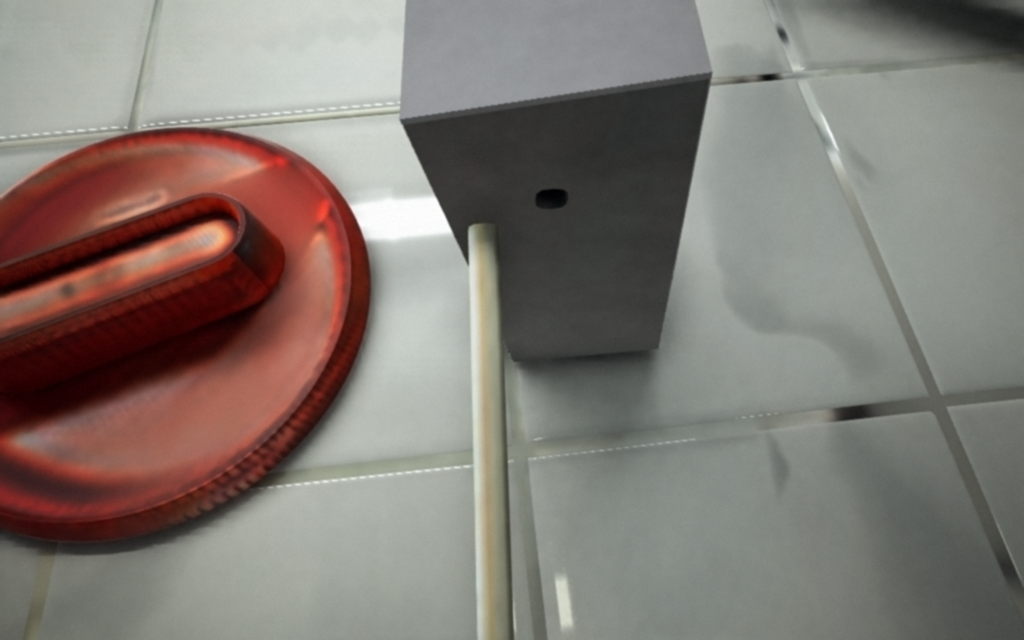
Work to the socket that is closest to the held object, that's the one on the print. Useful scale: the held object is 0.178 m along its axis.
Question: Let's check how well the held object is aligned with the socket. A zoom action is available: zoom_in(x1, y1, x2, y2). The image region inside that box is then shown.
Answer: zoom_in(320, 100, 650, 430)
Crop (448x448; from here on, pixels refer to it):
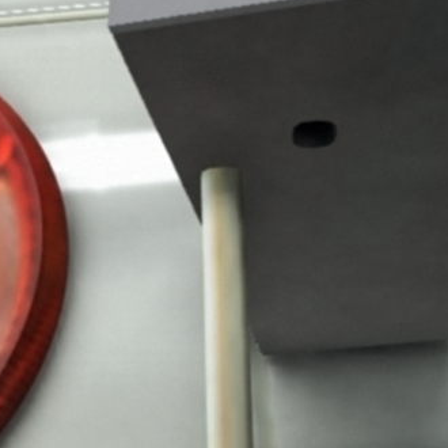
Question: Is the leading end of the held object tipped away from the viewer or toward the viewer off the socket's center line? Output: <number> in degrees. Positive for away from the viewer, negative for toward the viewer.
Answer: -4
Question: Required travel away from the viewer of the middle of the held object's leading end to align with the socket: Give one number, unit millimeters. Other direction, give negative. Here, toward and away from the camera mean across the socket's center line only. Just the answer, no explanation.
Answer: 4
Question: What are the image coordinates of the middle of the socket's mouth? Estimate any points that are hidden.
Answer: (314, 134)
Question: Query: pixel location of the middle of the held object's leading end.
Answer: (222, 178)
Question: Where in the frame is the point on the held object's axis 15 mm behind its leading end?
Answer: (226, 316)
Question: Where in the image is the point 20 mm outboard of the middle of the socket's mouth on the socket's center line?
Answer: (327, 298)
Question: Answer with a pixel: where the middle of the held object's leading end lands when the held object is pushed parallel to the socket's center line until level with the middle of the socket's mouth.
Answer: (221, 116)
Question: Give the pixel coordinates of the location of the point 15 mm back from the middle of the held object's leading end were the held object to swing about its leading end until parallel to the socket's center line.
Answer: (225, 312)
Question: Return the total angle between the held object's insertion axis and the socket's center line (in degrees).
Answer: 4
